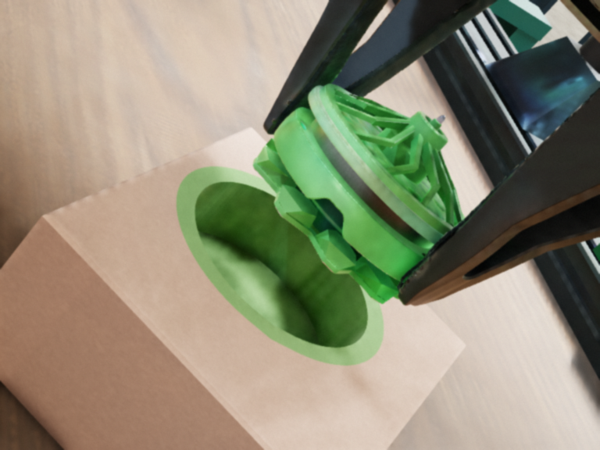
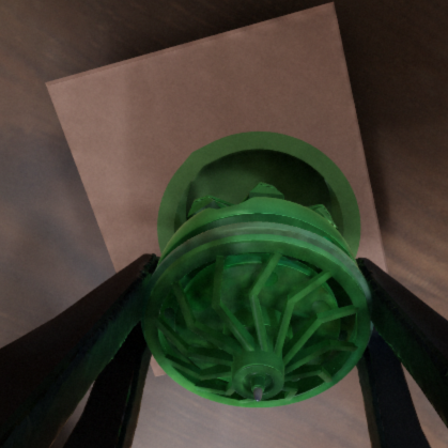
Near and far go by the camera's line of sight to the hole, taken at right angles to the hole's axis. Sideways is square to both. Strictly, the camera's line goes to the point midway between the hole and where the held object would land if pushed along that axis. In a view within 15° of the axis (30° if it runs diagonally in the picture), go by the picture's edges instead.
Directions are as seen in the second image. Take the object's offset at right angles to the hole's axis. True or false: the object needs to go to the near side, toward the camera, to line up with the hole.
True
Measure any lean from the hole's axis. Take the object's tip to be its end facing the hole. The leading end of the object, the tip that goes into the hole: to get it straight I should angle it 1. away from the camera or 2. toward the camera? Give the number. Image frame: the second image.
1
